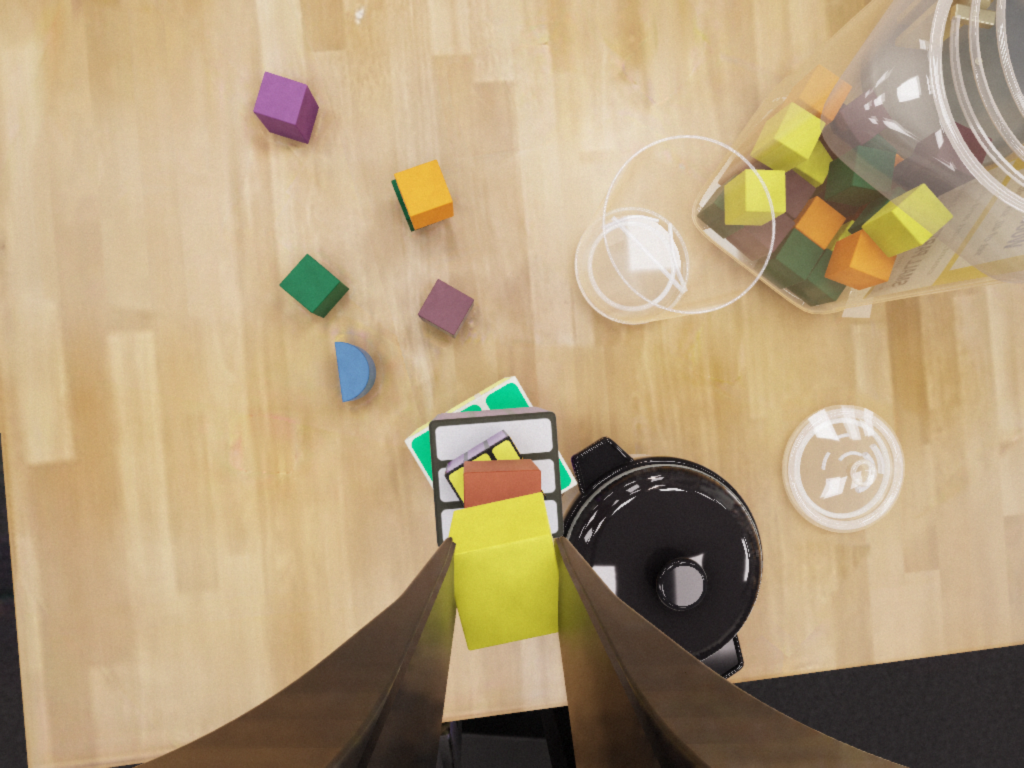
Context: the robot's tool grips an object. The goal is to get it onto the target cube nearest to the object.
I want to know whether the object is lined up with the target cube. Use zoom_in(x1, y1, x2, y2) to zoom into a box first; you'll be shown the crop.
zoom_in(390, 440, 630, 680)
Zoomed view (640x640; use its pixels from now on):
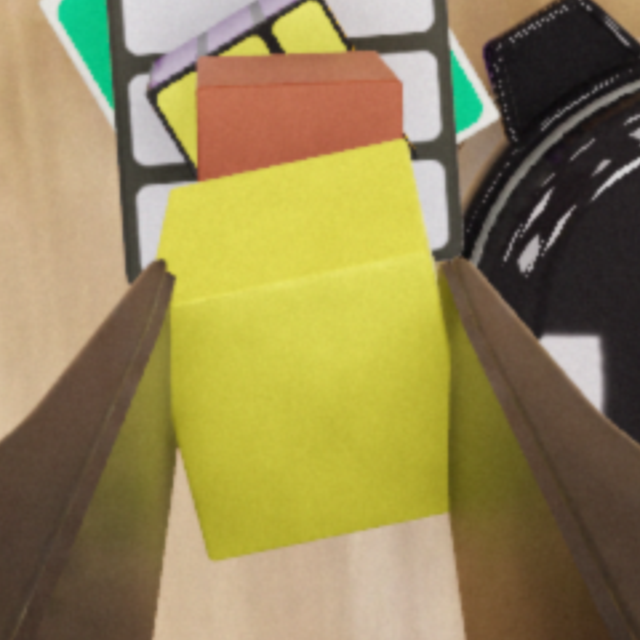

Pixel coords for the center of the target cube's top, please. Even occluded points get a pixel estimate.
[302, 187]

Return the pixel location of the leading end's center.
[313, 271]

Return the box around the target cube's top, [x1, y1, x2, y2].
[194, 78, 409, 298]

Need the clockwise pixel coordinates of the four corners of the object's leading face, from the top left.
[168, 186], [406, 135], [454, 353], [223, 401]

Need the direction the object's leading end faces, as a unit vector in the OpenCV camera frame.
[-0.02, -0.19, 0.98]

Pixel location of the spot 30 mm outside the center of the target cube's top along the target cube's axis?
[323, 260]

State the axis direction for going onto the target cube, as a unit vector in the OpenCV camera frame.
[-0.09, 0.00, 1.00]

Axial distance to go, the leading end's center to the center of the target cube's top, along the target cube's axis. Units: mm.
Unclear when looking along the axis: probably 8 to 26 mm. A look from the side would settle it.

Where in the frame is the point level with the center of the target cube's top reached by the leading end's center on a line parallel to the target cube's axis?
[299, 215]

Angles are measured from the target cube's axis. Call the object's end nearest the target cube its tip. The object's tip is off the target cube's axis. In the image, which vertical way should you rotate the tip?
Down

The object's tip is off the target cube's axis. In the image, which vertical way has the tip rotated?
Up

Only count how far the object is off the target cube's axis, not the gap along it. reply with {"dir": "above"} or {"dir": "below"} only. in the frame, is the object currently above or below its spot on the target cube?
{"dir": "below"}

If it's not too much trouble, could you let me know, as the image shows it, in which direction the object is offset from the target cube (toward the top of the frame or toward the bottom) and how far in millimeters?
Toward the bottom of the frame, 3.4 mm

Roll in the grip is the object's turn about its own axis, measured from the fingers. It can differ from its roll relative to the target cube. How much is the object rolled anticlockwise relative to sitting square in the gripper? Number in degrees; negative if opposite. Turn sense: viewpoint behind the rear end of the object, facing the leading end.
13

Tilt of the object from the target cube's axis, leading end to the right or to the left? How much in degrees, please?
4° right

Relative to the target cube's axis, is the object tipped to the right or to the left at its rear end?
left

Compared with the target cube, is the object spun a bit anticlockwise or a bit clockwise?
anticlockwise

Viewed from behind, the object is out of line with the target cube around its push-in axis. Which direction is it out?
Counterclockwise
